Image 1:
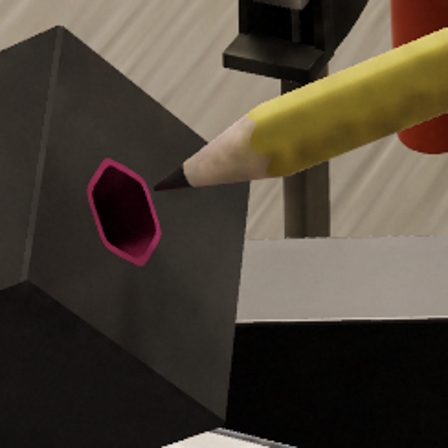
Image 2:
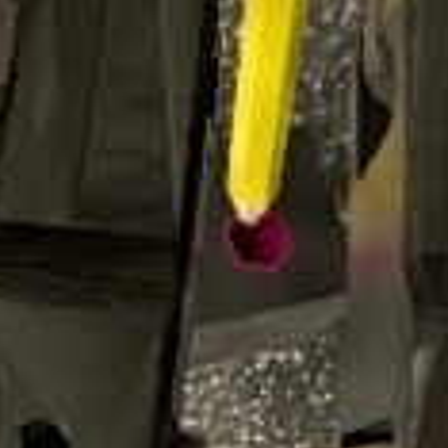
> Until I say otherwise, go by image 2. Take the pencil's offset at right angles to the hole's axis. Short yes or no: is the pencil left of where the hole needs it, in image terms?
Yes
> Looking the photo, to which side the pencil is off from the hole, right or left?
Left
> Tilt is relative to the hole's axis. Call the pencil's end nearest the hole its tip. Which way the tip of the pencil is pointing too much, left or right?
It points too much to the right.
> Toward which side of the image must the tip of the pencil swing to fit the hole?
Left
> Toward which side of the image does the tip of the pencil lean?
Right
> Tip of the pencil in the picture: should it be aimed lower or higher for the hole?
higher
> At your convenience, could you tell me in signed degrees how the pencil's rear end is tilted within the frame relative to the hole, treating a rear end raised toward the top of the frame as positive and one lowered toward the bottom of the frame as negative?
+7°
